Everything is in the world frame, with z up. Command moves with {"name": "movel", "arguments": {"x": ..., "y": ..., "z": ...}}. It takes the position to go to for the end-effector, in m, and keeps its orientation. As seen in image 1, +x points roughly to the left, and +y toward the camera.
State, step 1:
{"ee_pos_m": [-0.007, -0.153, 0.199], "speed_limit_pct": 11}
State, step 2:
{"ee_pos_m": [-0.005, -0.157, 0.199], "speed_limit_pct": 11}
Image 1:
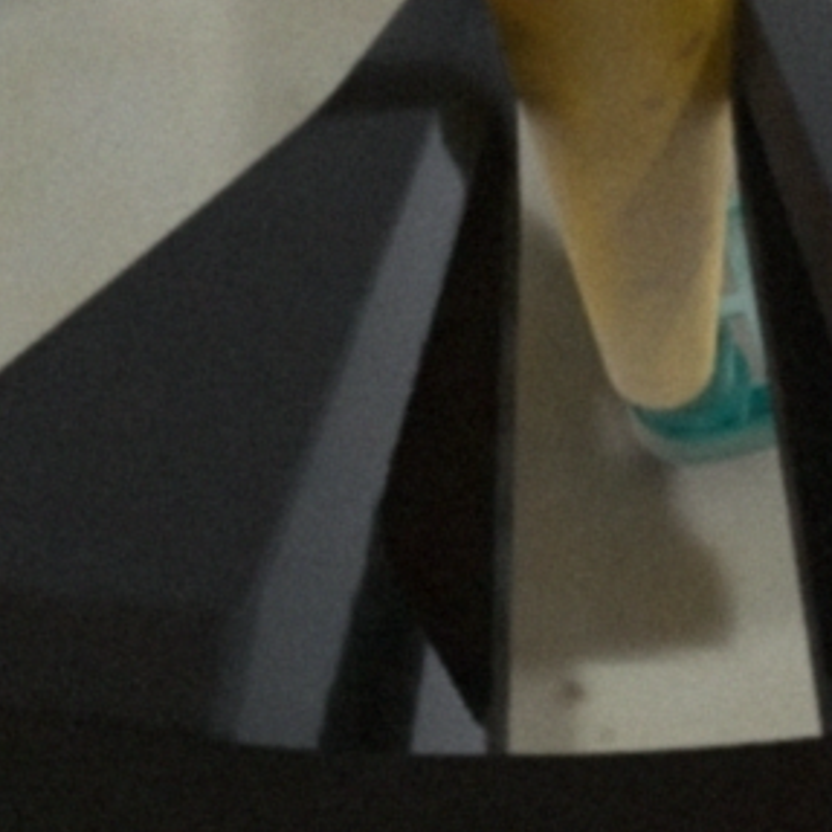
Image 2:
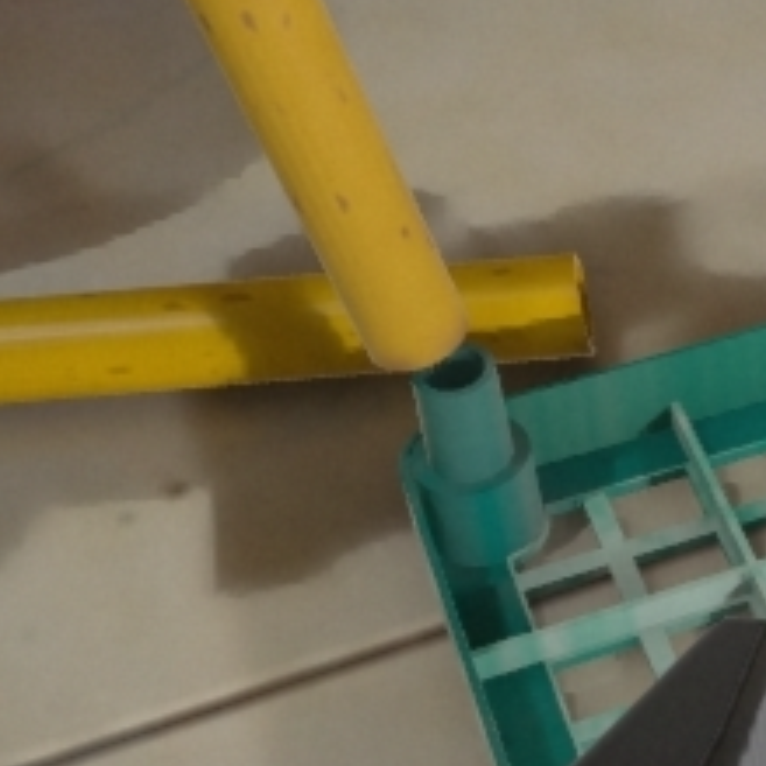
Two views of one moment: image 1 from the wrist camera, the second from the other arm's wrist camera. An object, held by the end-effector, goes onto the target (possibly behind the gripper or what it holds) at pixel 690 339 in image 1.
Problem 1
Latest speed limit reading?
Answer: 11%
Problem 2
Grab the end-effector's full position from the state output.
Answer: [-0.005, -0.157, 0.199]
